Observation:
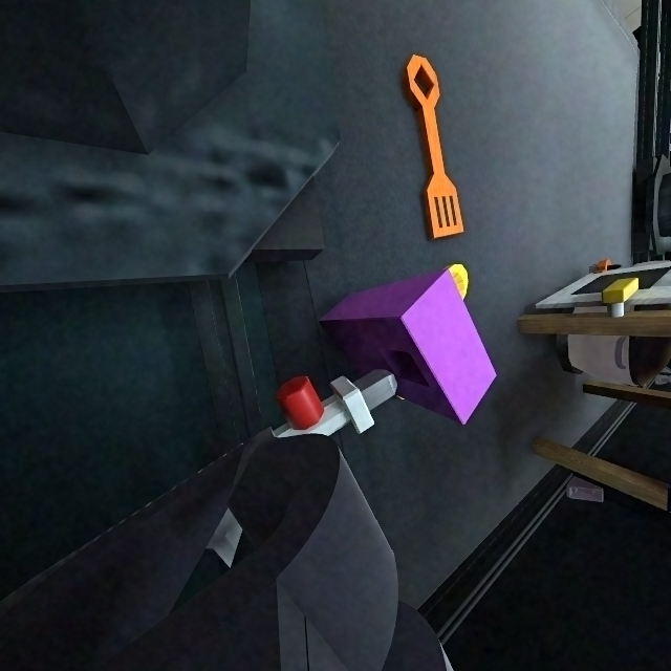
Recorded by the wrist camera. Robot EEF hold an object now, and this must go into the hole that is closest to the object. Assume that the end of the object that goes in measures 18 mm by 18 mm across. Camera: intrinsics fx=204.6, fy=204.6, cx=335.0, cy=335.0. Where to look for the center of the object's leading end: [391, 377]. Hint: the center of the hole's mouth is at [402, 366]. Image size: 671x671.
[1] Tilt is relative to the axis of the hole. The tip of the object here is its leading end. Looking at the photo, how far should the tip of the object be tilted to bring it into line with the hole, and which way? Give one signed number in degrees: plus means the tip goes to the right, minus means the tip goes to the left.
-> -15.2°
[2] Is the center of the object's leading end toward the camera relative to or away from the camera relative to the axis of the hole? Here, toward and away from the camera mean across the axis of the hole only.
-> away
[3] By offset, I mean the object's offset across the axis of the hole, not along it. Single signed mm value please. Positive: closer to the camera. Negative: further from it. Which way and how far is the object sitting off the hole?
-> -2.7
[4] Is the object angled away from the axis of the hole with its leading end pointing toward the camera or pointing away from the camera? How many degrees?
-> away, 0.6 degrees
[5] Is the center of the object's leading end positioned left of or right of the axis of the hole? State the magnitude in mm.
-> left, 0.4 mm
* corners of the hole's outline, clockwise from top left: [377, 347], [409, 352], [430, 387], [397, 376]
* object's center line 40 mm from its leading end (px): [313, 425]
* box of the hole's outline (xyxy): [377, 347, 430, 387]
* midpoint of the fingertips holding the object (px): [260, 449]
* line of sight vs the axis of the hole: 65.4 degrees
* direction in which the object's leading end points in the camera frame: [0.86, -0.45, 0.22]
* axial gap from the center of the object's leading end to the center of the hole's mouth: 6.2 mm
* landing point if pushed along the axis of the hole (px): [400, 367]
